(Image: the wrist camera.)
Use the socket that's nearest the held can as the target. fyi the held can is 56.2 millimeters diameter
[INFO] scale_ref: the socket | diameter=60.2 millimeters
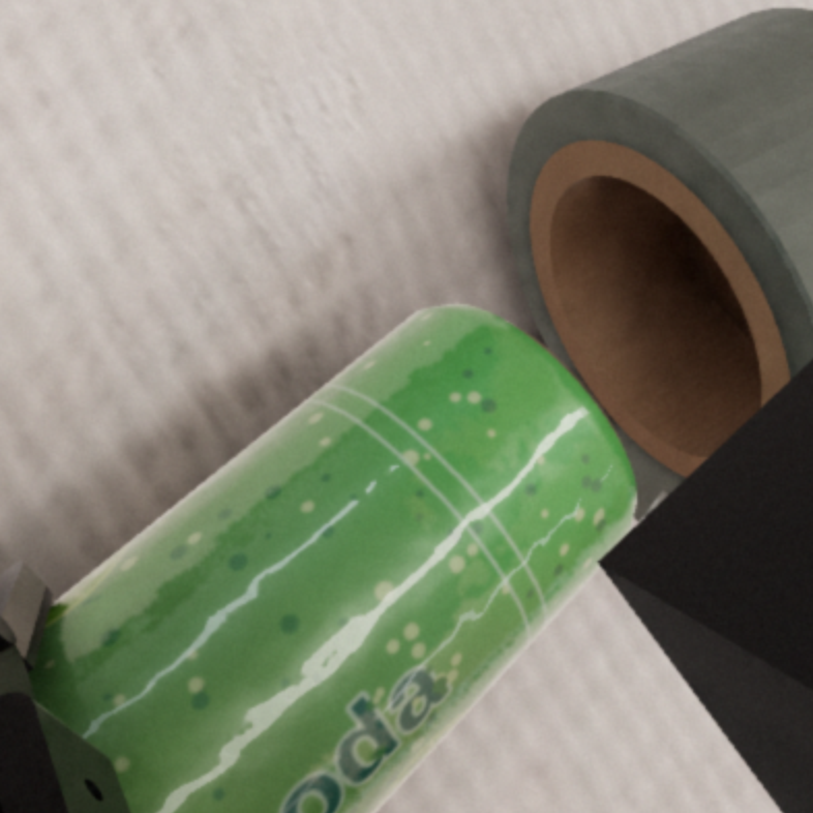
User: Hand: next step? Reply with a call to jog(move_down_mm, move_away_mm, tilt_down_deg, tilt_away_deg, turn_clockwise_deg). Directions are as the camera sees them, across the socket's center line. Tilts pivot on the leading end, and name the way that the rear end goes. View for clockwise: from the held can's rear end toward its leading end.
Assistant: jog(-4.0, -4.8, -11, 1, 0)
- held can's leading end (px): [535, 409]
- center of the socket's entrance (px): [645, 320]
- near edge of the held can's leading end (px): [588, 379]
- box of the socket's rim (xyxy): [550, 176, 761, 457]
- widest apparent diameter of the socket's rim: 312 px
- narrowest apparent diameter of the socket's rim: 161 px
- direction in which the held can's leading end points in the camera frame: [0.67, -0.58, 0.47]
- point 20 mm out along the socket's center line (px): [565, 367]
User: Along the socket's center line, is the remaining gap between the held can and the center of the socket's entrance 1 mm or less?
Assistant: no
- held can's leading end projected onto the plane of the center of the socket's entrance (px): [645, 344]
